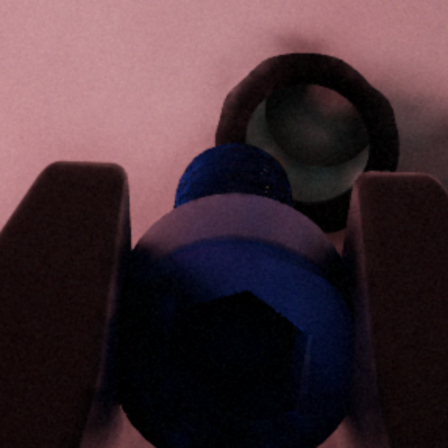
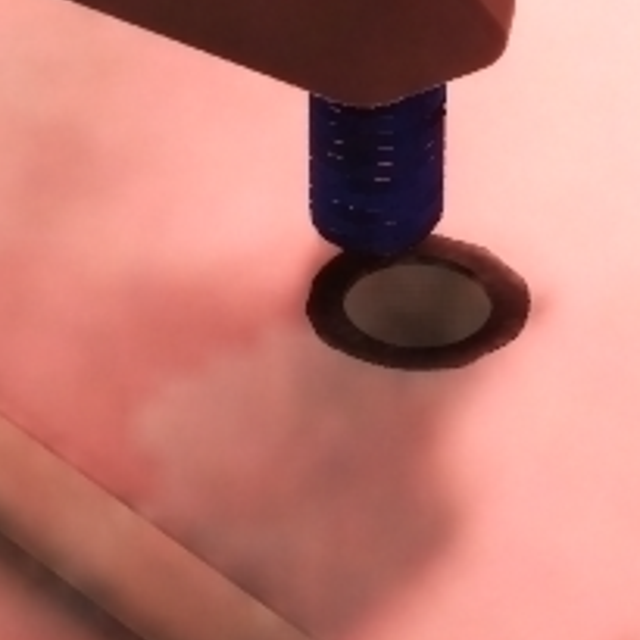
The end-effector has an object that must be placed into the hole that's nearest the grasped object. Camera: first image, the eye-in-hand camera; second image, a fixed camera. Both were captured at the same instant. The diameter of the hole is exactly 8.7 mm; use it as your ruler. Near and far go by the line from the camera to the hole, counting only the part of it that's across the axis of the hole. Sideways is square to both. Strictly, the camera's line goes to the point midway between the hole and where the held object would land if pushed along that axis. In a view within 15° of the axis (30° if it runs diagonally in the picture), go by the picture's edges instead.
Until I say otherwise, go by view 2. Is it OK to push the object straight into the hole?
Not yet. Swing the object's rear end 10° further from the camera, pivoting on its leading end. Move the object 2.6 mm to the right and 5.0 mm nearer to the camera. Then slide it straight in.
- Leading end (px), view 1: (234, 196)
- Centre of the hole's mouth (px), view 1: (306, 145)
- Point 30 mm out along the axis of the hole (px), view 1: (234, 304)
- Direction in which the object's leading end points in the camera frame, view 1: [0.05, -0.24, 0.97]
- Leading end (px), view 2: (376, 209)
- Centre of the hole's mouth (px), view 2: (417, 300)
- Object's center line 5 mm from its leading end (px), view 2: (376, 150)
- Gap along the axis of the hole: 2.8 mm
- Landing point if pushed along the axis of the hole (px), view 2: (375, 247)
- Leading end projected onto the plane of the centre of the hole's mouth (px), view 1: (240, 184)
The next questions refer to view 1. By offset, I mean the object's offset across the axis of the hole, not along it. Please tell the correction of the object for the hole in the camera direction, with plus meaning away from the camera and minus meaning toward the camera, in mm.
-4.9 mm
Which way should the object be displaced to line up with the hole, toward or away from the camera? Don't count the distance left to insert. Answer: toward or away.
toward
